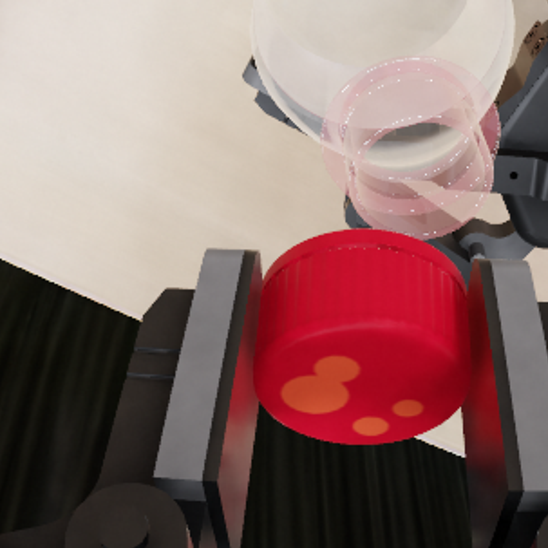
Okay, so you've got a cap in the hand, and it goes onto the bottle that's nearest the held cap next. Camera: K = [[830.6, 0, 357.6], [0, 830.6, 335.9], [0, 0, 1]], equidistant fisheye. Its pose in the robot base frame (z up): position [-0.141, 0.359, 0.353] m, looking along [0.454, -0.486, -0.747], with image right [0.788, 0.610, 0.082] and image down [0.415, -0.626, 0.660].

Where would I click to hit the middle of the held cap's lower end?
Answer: (363, 301)
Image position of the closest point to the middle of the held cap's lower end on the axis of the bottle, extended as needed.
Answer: (449, 281)
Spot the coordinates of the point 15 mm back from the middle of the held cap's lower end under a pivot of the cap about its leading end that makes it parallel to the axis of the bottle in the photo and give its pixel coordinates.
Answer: (373, 375)
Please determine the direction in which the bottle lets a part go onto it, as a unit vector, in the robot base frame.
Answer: [0.00, 0.00, -1.00]
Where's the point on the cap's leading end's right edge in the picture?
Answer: (466, 290)
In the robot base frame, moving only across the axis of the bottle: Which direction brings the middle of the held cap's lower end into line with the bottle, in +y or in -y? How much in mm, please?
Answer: +y, 9.7 mm
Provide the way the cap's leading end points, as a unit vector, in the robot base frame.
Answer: [-0.04, 0.20, -0.98]
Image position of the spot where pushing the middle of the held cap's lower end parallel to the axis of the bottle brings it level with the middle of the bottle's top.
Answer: (348, 198)
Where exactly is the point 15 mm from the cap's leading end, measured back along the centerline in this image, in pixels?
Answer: (362, 389)
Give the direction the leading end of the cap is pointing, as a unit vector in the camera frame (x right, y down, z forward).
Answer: [0.01, -0.79, 0.62]
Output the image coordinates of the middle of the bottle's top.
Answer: (421, 181)
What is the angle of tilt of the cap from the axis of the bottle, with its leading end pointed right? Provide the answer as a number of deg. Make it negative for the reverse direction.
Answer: 7
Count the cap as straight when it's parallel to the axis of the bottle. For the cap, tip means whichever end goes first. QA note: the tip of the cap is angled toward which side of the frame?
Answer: Right
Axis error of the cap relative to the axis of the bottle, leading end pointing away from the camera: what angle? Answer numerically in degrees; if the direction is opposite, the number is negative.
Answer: -9
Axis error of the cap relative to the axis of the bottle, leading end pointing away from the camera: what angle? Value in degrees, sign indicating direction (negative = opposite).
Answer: -9
